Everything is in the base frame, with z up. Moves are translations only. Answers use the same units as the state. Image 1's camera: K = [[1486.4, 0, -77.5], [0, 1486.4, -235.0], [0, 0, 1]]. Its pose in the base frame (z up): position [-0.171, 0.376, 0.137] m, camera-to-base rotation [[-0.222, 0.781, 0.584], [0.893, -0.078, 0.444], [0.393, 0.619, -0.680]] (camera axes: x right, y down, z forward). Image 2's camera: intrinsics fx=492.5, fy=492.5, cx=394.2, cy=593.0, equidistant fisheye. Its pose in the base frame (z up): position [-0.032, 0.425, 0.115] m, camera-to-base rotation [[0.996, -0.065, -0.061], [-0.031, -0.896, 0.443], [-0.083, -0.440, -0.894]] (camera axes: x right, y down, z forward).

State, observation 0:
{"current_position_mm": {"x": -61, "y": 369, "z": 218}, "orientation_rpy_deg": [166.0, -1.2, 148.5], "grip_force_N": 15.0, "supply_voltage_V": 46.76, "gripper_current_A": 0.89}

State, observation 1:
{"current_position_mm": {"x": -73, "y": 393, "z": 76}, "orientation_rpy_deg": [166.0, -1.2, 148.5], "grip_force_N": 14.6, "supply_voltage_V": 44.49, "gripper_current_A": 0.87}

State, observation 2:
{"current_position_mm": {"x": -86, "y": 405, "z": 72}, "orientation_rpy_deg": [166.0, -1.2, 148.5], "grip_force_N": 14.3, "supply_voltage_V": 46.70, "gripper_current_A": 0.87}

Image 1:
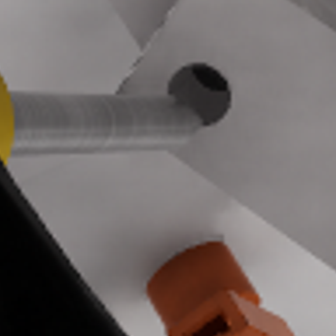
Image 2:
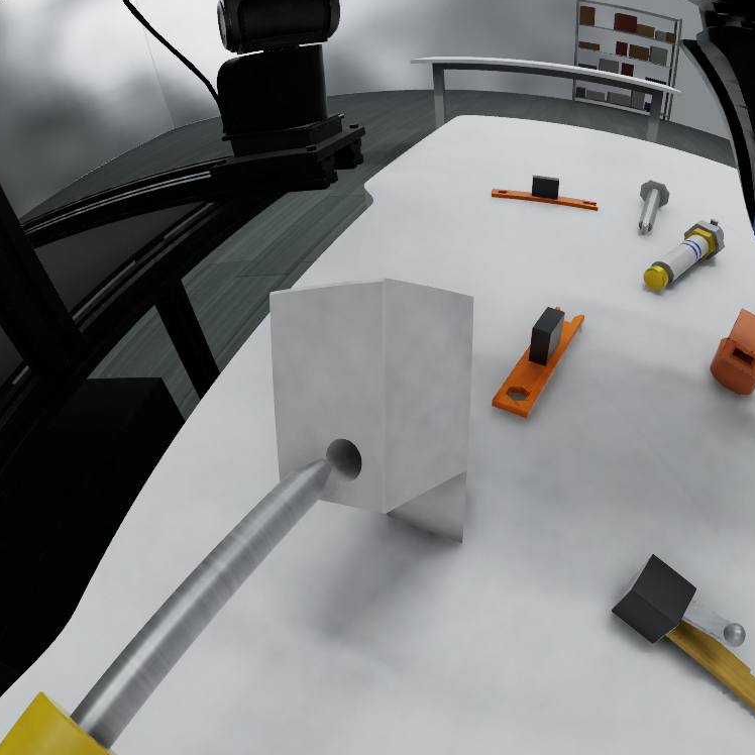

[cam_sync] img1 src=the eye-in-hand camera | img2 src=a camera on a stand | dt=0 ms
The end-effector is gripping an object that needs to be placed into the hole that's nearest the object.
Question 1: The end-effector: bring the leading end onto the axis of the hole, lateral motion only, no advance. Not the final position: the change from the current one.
{"x": -1, "y": 0, "z": -1}
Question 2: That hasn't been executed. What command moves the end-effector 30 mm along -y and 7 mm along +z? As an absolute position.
{"x": -86, "y": 375, "z": 79}
